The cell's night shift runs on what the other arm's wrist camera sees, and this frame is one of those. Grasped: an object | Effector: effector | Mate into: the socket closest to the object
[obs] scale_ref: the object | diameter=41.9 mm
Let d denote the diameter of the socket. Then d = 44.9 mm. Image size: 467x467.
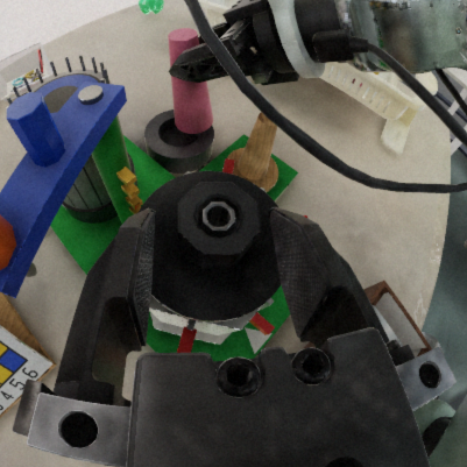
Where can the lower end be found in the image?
(194, 119)

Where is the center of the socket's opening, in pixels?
(179, 131)

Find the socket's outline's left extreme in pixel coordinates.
(158, 131)

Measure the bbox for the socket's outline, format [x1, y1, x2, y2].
[158, 117, 200, 146]

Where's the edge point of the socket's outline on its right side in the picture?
(200, 131)

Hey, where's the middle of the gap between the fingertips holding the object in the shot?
(182, 64)

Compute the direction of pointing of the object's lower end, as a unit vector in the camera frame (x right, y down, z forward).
[0.11, 0.46, 0.88]

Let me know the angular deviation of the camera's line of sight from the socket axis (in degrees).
45

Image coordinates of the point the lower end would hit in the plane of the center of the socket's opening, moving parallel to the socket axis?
(193, 124)

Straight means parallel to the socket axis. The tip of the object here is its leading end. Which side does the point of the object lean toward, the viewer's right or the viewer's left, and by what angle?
The viewer's right, 7°

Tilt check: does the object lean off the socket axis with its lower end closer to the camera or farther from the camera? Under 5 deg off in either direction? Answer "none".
none

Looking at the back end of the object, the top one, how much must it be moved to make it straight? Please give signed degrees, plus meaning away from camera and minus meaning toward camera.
+3°

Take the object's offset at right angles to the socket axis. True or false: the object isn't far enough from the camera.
False

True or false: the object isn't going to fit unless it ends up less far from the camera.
True

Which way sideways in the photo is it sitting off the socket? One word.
right

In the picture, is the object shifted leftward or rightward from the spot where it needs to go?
It's shifted rightward.
